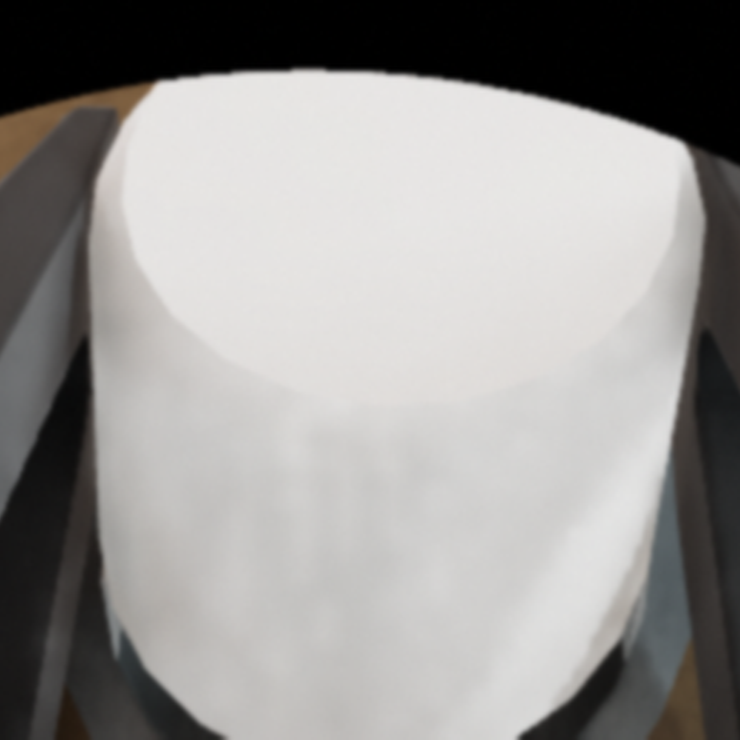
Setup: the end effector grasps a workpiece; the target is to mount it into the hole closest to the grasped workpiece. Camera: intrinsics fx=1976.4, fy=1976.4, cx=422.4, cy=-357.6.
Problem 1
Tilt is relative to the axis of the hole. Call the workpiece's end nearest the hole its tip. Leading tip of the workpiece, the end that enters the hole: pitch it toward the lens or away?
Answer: Away
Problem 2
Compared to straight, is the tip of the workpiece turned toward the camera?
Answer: Yes
